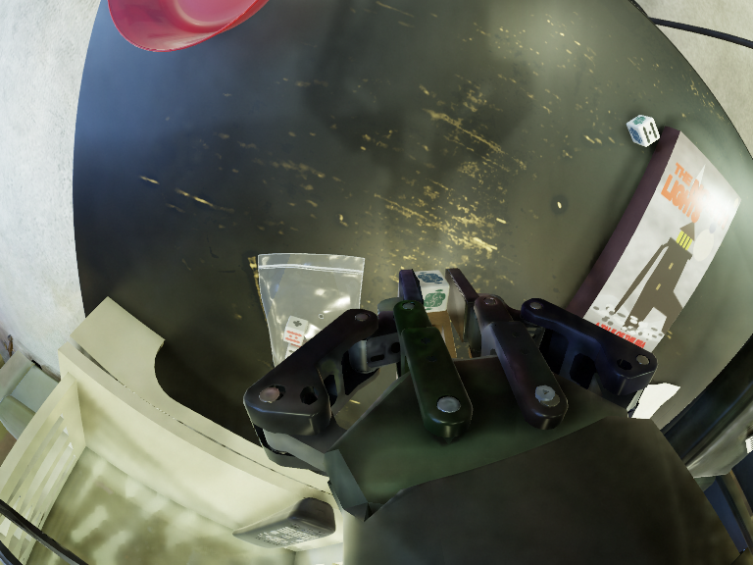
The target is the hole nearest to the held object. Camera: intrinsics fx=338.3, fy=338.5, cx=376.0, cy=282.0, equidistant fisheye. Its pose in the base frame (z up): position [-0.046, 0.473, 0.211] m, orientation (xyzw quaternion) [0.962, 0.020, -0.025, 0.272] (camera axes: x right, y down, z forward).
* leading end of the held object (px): (427, 304)
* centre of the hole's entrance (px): (426, 335)
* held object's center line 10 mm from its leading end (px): (429, 287)
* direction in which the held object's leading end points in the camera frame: [-0.03, 0.85, 0.52]
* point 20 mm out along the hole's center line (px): (431, 306)
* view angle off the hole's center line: 50°
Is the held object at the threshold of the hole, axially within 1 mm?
no
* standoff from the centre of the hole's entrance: 24 mm
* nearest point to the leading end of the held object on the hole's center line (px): (431, 299)
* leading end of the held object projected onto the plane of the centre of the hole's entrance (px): (422, 339)
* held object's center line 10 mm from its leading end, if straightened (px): (429, 287)
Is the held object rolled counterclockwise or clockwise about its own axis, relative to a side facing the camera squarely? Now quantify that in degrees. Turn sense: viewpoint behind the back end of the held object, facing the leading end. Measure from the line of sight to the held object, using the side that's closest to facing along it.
22° counterclockwise
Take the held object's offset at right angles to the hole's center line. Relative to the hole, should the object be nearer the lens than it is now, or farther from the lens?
Farther
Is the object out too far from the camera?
No
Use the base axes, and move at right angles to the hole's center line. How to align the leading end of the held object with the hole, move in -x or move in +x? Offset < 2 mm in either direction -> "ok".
+x
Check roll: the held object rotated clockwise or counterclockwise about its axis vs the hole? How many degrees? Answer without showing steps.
13° counterclockwise
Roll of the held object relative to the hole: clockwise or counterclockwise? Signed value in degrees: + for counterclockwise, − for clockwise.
13
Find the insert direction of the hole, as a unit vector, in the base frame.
[0.00, -1.00, 0.00]
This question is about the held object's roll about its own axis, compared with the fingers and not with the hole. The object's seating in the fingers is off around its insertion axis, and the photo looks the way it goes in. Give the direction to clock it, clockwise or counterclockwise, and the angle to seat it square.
clockwise, 8°
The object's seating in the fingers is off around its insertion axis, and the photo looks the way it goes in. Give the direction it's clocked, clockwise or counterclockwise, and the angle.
counterclockwise, 8°
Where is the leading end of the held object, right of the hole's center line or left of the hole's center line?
left
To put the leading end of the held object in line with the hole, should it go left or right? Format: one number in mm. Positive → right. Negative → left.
2
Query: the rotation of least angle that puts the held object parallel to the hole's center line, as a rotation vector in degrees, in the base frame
[0, 0, 0]
